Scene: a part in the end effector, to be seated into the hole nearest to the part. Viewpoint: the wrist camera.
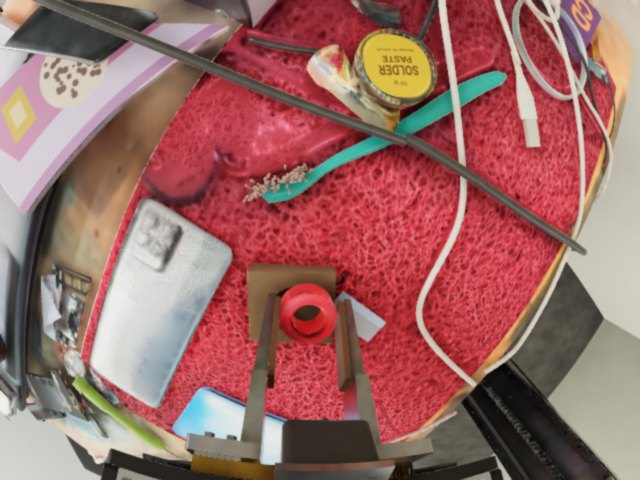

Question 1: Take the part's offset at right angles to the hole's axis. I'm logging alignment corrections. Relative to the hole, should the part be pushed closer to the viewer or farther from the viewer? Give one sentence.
It should be pushed farther from the viewer.
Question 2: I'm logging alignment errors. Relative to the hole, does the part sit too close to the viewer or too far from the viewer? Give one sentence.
It sits too close to the viewer.
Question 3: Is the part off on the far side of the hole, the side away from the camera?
No
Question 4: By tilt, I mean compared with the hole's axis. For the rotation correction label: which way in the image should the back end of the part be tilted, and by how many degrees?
Left, 5°
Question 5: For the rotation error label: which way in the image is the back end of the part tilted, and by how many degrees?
Right, 5°
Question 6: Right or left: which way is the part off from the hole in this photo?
It's off to the right.
